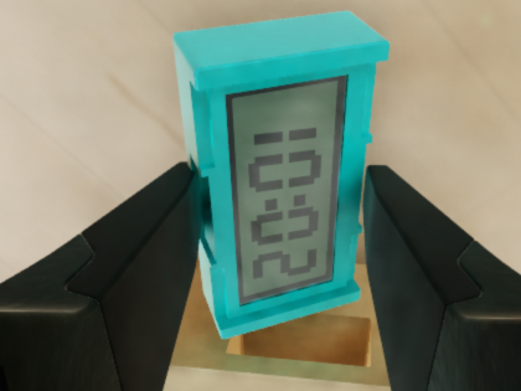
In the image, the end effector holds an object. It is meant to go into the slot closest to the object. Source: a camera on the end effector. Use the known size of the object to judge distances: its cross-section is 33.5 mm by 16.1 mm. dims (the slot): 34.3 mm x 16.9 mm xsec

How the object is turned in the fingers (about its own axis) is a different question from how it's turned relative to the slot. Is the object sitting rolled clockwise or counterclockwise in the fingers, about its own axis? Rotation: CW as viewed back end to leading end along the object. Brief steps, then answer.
Across its leading end, its midline runs from [211, 315] to [345, 278]
Square in the fingers, that would run from [209, 294] to [352, 297]
So it's rolled about 22° counterclockwise
Answer: counterclockwise

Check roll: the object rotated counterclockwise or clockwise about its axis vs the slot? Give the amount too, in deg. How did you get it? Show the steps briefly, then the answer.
Across its leading end, its midline runs from [211, 315] to [345, 278]
Matched to the slot, that would run from [210, 289] to [352, 302]
So it's rolled about 28° counterclockwise
Answer: 28 degrees counterclockwise

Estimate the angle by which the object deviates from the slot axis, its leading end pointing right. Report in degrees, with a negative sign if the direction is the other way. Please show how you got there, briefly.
Leading end at [280, 295]
50 mm back along its center line: [280, 102]
If it were straight, that would be at [280, 90]
The difference has a component of 0.5 px right
At about 5.44 px/mm, that's 0.5 / 5.44 = 0.1 mm
Its back end leans asin(0.1 / 50) = 0° that way
Answer: 0

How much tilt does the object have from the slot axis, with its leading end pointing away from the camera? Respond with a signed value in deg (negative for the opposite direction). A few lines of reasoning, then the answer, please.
If it were straight, the object would be seen about 50° from end-on
It's seen about 44° from end-on
Its back end leans 50 - 44 = 6° closer to the camera, so its leading end points farther from the camera
Answer: +6

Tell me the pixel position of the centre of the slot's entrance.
[301, 335]

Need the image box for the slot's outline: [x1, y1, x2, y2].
[225, 306, 371, 367]

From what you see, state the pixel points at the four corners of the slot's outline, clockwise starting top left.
[239, 306], [371, 318], [370, 367], [225, 353]

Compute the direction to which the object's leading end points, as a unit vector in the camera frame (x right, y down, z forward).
[-0.02, 0.77, 0.64]

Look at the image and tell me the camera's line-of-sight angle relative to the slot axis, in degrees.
46

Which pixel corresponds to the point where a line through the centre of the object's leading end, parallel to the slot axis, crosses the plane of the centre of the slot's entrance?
[280, 335]
